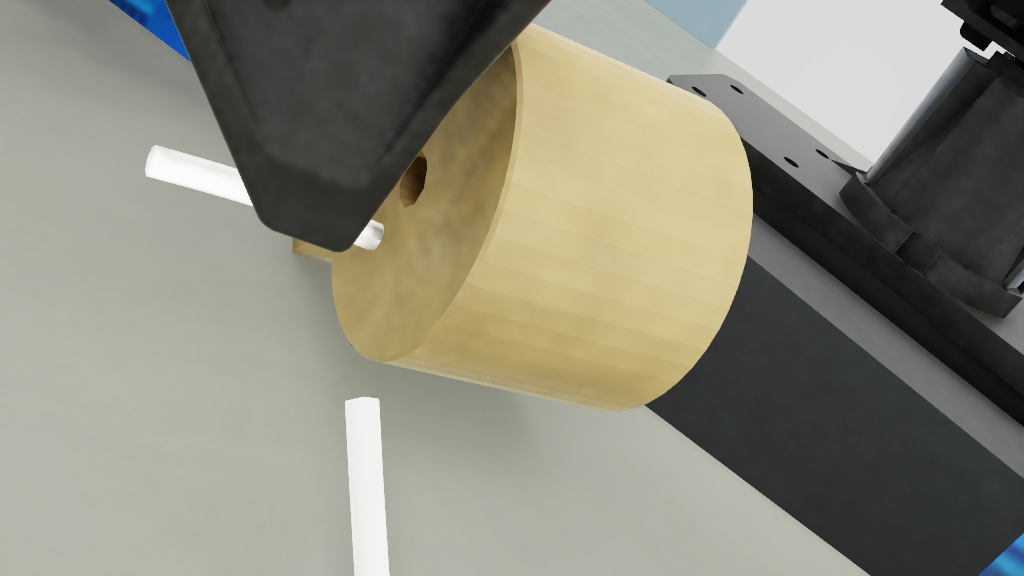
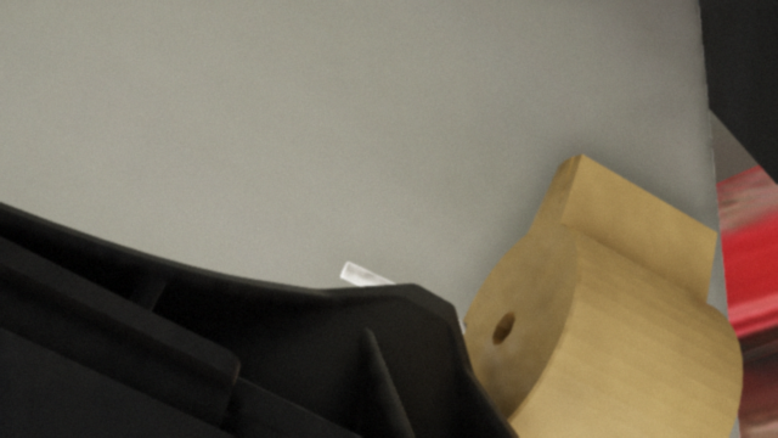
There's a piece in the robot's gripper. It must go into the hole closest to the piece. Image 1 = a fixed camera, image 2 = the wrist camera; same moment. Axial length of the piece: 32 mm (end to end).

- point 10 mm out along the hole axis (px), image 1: (349, 158)
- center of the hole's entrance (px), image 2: (503, 328)
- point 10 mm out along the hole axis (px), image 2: (465, 308)
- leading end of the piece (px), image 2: (462, 330)
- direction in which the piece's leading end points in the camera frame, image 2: [0.85, 0.47, 0.23]
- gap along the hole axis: 4.9 mm
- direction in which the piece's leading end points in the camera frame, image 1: [0.82, 0.28, 0.51]
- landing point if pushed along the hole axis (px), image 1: (409, 246)

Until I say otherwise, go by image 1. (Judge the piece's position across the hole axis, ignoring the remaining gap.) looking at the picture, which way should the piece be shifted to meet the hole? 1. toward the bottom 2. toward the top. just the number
2

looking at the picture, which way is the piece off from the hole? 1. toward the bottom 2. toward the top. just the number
1
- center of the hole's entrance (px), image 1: (413, 178)

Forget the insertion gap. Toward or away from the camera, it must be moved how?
Away from the camera

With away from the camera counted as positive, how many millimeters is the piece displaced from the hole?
-5.3 mm

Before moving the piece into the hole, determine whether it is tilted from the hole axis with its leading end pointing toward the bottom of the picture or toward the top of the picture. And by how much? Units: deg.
3 degrees down
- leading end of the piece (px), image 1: (378, 237)

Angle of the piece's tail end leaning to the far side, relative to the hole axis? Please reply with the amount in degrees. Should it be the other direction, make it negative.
+1
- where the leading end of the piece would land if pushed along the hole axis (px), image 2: (479, 339)
